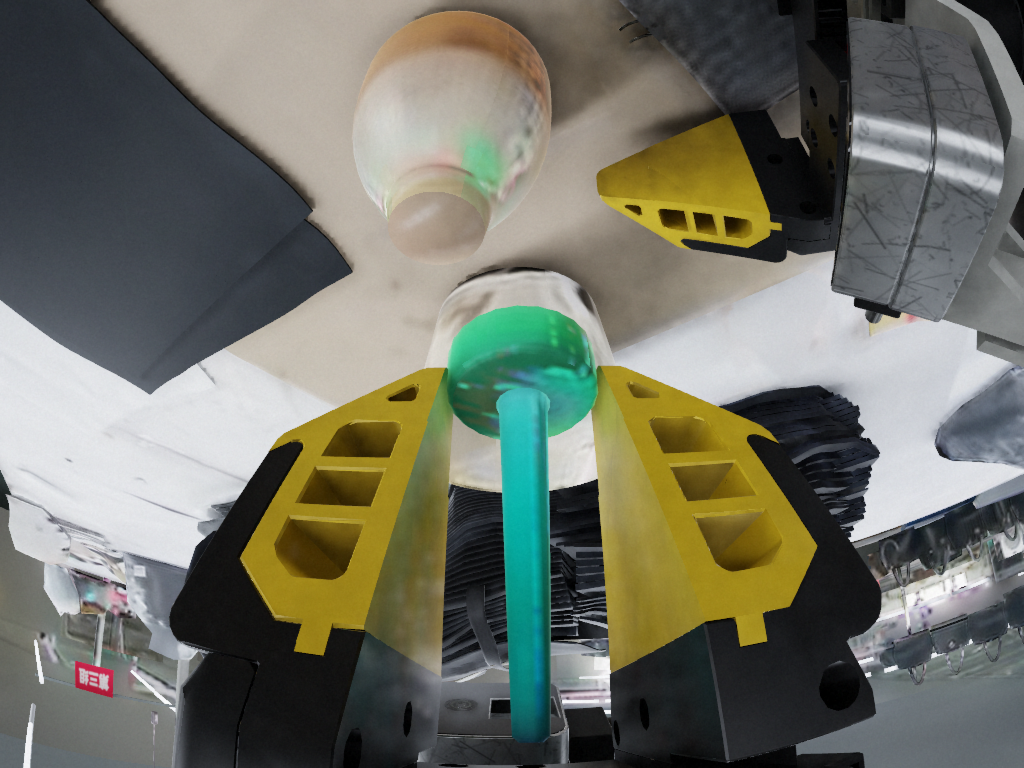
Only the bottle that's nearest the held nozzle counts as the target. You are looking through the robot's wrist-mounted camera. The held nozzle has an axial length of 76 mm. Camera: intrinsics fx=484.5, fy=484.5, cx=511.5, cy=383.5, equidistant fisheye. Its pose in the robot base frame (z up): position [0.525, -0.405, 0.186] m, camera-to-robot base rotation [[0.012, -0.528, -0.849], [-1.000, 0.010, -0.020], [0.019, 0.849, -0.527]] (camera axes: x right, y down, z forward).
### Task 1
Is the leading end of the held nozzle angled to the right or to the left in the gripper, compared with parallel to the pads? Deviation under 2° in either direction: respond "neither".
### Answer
neither
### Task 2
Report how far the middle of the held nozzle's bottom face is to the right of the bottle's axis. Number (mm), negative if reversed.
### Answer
21
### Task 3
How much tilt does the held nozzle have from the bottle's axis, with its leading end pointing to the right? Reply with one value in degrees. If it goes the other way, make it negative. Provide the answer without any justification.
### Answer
0
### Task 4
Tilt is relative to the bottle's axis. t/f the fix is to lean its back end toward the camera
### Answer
false
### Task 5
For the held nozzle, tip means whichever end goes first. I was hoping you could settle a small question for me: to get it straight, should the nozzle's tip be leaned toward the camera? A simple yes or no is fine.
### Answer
Yes
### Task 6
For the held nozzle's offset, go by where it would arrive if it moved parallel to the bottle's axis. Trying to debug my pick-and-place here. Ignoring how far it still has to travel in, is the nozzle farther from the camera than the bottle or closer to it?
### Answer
Farther
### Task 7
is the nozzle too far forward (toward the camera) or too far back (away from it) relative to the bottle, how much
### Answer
too far back, 9 mm
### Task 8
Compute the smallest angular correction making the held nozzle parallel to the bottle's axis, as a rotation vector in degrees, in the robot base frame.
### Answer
[0, -9, 0]
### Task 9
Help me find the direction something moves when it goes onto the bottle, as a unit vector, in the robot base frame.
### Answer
[0.00, 0.00, -1.00]
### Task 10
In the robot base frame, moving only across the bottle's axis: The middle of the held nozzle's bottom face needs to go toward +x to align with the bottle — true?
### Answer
yes
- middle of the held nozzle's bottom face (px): (520, 358)
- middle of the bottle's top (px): (436, 230)
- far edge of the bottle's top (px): (437, 266)
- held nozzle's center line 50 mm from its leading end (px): (531, 582)
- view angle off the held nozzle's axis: 46°
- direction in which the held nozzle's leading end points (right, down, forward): [-0.02, -0.76, 0.65]
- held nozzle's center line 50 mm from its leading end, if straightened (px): (528, 592)
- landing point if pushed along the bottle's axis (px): (517, 260)
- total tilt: 9°
